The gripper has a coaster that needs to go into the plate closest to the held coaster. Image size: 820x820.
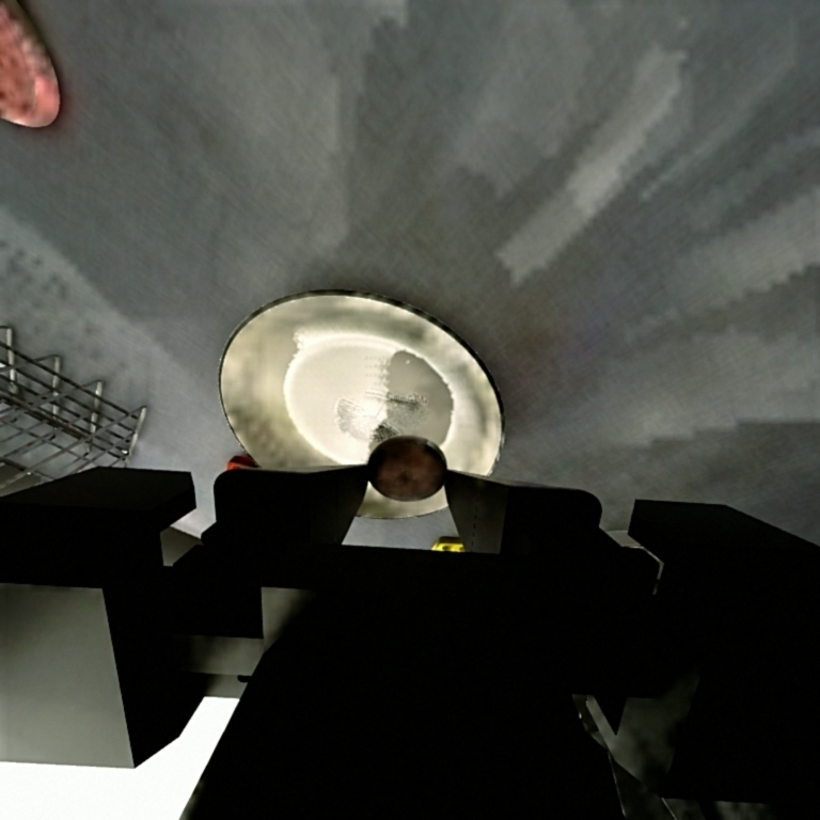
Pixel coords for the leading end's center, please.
[407, 465]
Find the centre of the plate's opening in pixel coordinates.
[359, 440]
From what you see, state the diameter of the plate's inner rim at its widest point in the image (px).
285 px
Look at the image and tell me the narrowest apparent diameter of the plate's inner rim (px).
209 px
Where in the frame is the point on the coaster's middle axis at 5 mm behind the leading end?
[407, 471]
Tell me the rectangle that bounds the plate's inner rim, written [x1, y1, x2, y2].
[221, 297, 499, 517]
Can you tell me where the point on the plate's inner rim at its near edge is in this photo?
[384, 301]
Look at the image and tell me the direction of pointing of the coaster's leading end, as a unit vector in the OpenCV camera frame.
[0.02, -0.46, 0.89]
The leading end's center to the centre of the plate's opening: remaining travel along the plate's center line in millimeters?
14.2 mm
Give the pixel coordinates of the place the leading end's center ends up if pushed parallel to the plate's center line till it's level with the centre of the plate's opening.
[409, 449]
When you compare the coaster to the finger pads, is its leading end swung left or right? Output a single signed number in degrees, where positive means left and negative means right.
0.0
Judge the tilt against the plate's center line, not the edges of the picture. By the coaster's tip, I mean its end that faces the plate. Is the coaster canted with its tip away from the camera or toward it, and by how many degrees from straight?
Tip away from the camera, 8.3°
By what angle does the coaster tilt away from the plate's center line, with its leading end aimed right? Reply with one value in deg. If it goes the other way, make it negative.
-2.2
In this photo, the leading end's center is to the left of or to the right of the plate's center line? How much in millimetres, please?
Right, 32.4 mm
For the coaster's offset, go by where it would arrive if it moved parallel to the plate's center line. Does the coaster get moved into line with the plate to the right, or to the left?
left
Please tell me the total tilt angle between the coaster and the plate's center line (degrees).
8.6 degrees
